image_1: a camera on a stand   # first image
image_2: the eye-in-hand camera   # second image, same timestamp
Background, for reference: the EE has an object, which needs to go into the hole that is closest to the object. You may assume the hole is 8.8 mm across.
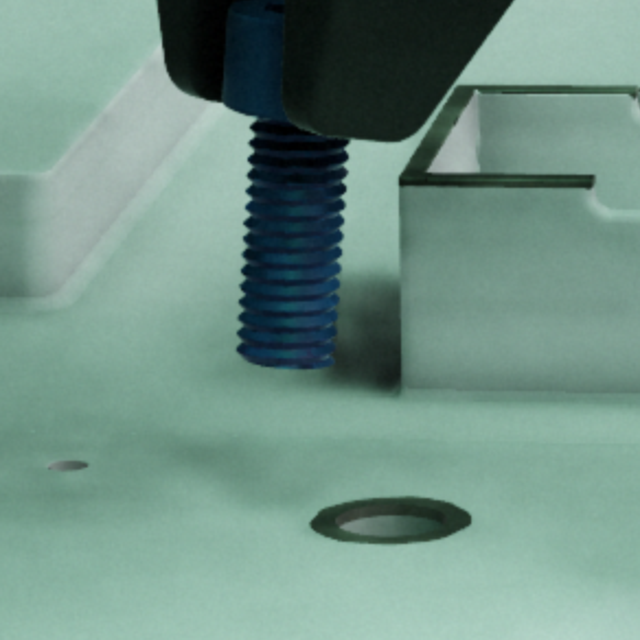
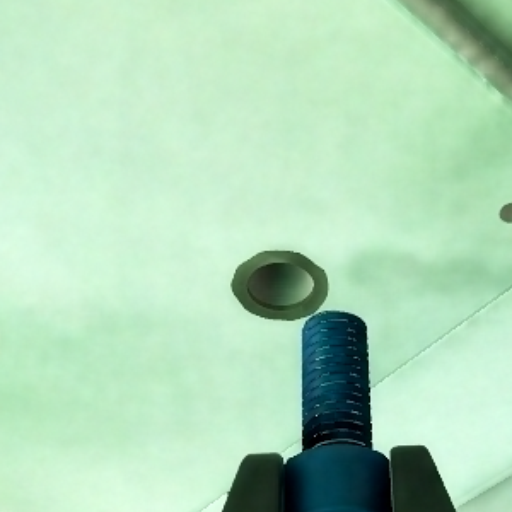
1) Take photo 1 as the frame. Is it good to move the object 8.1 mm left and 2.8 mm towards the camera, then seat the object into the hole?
No. That move goes the wrong way. Tilt the object's back end 5° left and 2° towards the camera, pivoting on its leading end. Shift the object 8.1 mm right and 2.8 mm towards the camera. Then push it straight in.
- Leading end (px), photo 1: (285, 358)
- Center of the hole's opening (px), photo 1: (391, 520)
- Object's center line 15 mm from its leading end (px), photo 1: (297, 172)
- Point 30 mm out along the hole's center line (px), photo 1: (385, 149)
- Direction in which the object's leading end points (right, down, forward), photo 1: [-0.05, 0.96, 0.28]
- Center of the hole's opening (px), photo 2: (280, 287)
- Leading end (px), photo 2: (334, 328)
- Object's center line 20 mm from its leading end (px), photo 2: (338, 472)
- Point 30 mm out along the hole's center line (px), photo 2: (279, 473)
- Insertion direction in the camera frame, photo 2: [-0.09, -0.76, 0.65]
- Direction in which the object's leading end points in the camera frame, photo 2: [-0.07, -0.82, 0.57]
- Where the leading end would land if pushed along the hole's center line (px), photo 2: (331, 256)
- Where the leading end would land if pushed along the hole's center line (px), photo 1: (288, 512)
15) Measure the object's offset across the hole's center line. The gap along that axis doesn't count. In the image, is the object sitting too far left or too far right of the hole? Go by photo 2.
Right
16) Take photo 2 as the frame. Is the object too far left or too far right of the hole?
right
